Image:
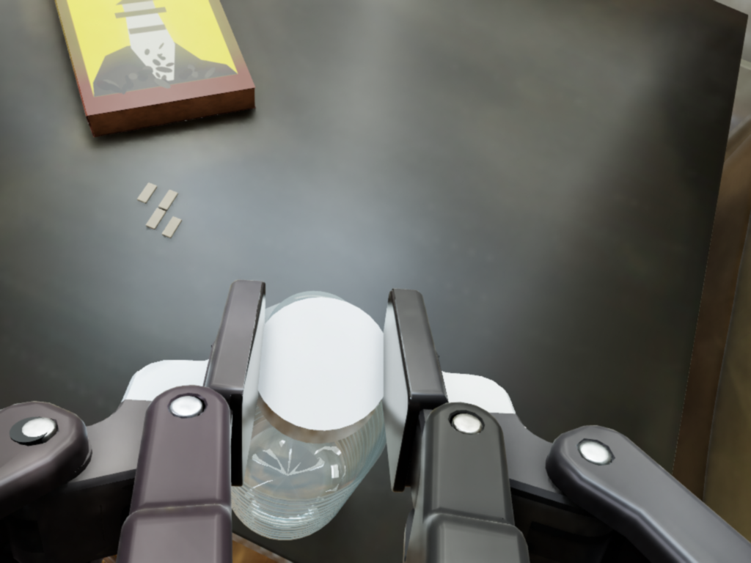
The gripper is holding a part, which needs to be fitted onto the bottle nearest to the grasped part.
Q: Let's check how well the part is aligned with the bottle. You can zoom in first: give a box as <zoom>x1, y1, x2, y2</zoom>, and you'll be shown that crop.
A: <zoom>130, 173, 520, 563</zoom>
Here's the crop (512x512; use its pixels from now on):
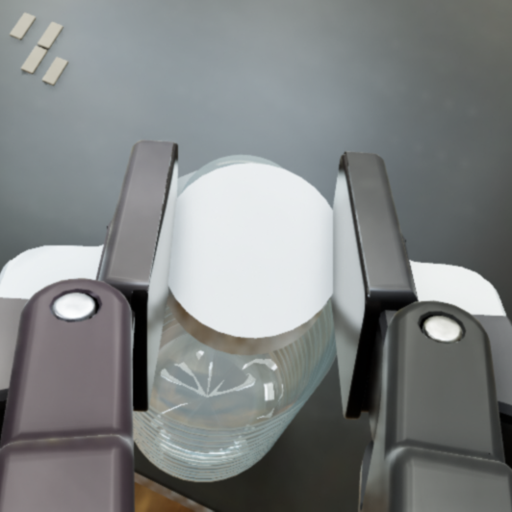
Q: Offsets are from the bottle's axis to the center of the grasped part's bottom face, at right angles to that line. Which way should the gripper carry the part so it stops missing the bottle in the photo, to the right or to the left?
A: It should carry it to the left.
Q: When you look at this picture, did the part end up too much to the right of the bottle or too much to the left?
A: right
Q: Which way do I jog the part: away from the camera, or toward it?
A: away
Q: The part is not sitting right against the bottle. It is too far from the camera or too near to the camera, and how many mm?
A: Too near to the camera, by 13.3 mm.
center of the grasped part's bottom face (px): (247, 269)
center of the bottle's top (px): (243, 213)
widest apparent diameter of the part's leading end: 170 px
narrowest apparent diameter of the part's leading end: 163 px
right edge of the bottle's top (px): (309, 227)
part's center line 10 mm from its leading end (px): (252, 250)
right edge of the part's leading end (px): (330, 286)
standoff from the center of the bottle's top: 7.8 mm
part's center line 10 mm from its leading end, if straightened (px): (252, 249)
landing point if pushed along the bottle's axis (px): (244, 283)
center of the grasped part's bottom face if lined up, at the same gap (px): (246, 197)
